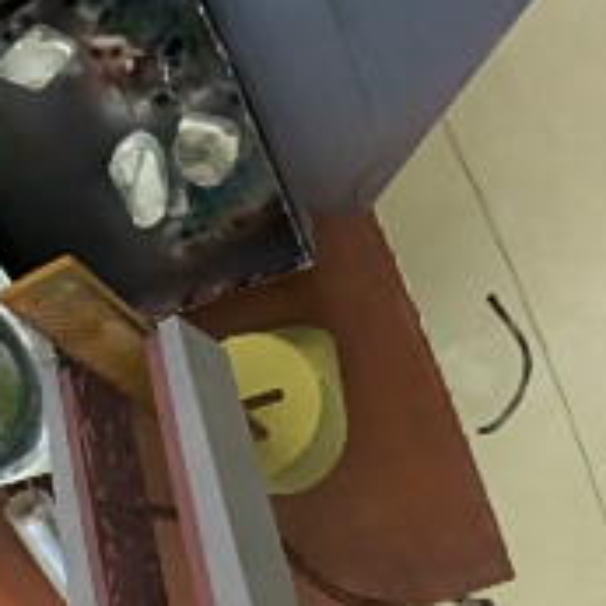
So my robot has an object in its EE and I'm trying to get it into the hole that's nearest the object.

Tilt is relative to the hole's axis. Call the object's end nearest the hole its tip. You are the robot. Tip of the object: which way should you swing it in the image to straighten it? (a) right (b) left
b
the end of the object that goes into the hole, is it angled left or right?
right
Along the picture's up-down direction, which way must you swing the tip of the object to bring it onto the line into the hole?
Upward
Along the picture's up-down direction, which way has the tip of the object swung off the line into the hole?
Downward
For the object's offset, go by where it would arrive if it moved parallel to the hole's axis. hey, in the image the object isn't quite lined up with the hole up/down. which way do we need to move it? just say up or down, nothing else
up
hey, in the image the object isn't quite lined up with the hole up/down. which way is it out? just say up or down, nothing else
down
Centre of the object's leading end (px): (239, 446)
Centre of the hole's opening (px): (248, 404)
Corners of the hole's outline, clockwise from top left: (213, 408), (281, 387), (284, 400), (215, 421)
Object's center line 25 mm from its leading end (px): (184, 403)
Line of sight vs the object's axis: 32°
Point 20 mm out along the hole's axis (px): (217, 382)
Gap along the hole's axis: 3 mm
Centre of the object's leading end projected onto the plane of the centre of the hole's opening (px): (244, 449)
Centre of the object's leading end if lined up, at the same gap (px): (243, 401)
